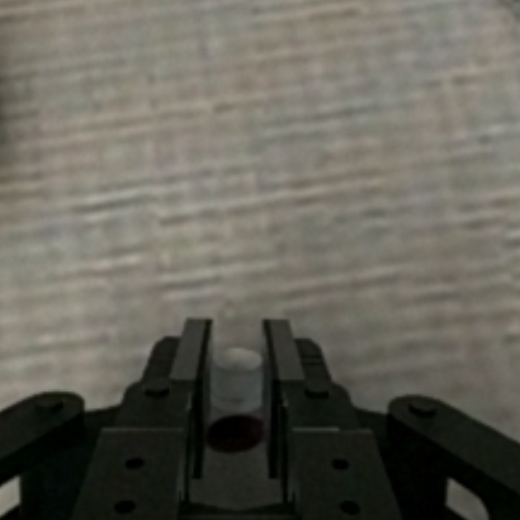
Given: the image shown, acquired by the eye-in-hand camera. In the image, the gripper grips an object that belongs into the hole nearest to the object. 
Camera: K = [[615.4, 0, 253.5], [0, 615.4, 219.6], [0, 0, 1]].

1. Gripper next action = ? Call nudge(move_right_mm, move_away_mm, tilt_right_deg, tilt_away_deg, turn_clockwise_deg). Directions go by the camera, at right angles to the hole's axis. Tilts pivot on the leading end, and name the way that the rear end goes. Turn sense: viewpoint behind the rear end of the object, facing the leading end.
nudge(-1.7, -0.5, -7, -1, 0)
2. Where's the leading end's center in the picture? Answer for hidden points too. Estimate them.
(237, 397)
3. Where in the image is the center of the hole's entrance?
(234, 432)
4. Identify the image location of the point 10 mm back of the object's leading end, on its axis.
(237, 361)
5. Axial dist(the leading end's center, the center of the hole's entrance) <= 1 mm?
no
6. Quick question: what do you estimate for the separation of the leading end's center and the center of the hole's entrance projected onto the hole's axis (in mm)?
9.7 mm
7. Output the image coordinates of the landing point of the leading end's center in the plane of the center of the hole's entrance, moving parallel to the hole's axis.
(241, 430)
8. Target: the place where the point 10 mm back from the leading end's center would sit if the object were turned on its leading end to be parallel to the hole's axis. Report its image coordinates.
(232, 362)
